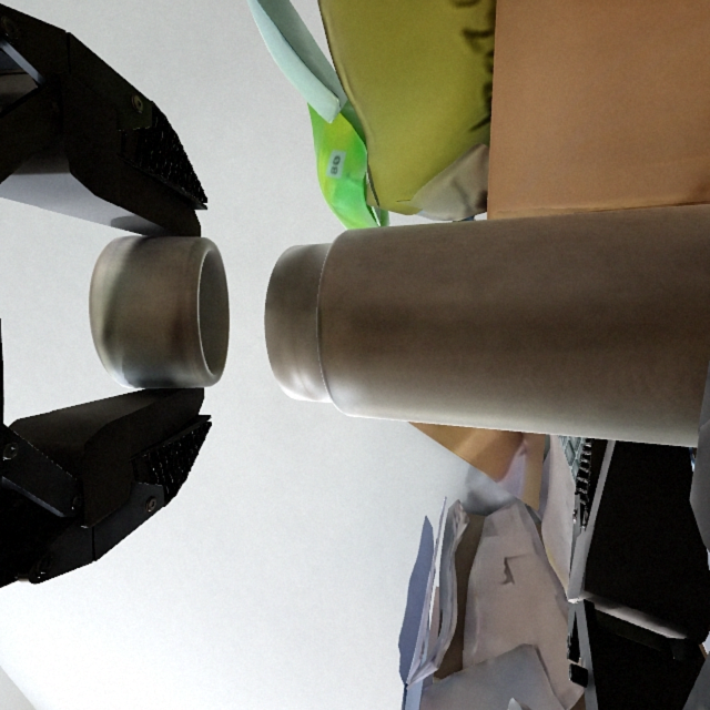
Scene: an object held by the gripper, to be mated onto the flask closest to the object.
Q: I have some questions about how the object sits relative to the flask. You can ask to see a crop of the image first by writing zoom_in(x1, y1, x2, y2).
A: zoom_in(60, 120, 450, 510)
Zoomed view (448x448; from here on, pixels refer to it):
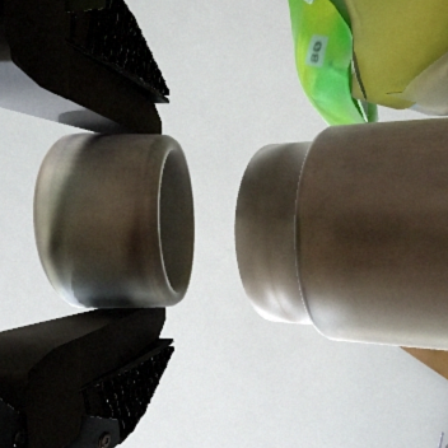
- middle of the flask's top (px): x=279, y=234
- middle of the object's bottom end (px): x=179, y=222
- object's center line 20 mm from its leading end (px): x=122, y=221
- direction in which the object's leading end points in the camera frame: [0.99, -0.01, 0.12]
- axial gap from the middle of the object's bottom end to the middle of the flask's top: 47 mm
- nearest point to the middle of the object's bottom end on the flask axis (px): x=154, y=233
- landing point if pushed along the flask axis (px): x=296, y=221
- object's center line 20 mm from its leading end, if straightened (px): x=135, y=222

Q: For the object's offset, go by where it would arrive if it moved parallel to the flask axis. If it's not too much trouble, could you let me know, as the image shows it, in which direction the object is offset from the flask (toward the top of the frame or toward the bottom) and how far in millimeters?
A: Toward the top of the frame, 4 mm

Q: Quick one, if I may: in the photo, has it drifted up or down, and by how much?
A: Up, 4 mm

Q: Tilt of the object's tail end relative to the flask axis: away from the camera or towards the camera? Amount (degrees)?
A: 25 deg towards

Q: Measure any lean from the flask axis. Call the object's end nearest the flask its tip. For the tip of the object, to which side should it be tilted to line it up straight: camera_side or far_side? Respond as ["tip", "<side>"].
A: ["tip", "camera_side"]

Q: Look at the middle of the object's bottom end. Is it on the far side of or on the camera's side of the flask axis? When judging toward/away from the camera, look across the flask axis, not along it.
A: far side

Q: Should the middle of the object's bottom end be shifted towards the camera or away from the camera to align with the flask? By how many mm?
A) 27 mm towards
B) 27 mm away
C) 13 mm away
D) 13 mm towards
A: D
